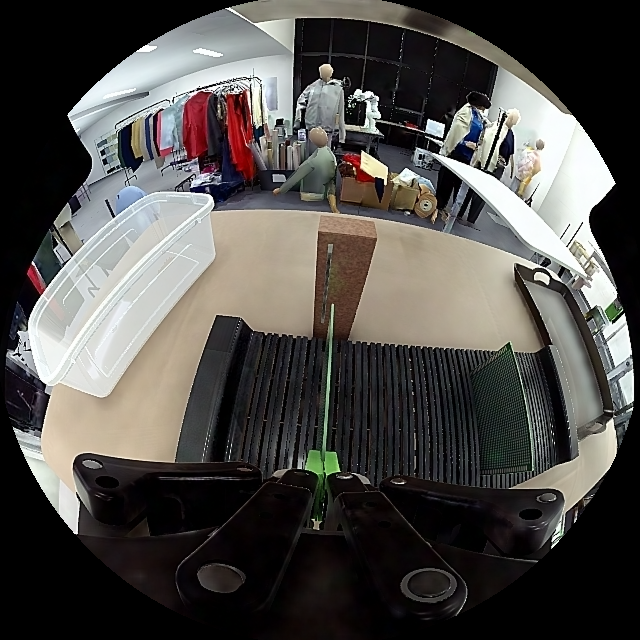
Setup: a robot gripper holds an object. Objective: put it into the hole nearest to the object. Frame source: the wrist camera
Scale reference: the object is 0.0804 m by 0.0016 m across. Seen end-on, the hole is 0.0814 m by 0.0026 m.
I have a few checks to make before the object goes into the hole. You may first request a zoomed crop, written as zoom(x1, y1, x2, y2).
zoom(150, 150, 480, 480)
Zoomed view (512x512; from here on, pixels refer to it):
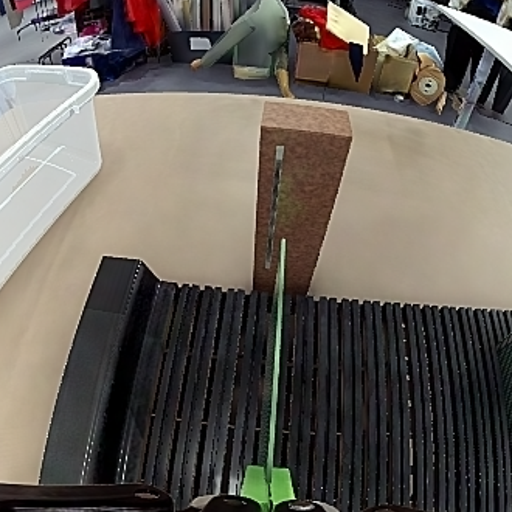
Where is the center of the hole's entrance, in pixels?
[272, 218]
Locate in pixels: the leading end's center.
[275, 294]
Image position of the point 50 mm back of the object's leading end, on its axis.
[269, 380]
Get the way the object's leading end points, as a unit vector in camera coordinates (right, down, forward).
[0.07, -0.72, 0.69]
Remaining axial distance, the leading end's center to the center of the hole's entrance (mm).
33.2 mm
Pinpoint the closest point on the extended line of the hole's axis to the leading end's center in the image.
[268, 270]
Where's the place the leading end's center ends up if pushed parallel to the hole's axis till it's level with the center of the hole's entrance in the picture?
[279, 244]
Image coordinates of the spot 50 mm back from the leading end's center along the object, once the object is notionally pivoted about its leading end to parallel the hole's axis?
[267, 385]
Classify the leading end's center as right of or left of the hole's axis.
Right
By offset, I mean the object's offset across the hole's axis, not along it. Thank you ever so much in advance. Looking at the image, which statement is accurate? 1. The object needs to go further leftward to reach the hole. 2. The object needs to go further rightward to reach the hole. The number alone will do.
1
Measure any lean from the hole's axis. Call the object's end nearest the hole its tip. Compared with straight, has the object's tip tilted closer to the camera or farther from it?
Farther from the camera.
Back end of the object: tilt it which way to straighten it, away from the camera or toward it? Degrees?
Away from the camera, 9°
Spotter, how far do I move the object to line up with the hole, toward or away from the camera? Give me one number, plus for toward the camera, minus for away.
+22.2 mm
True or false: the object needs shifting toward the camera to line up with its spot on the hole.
True
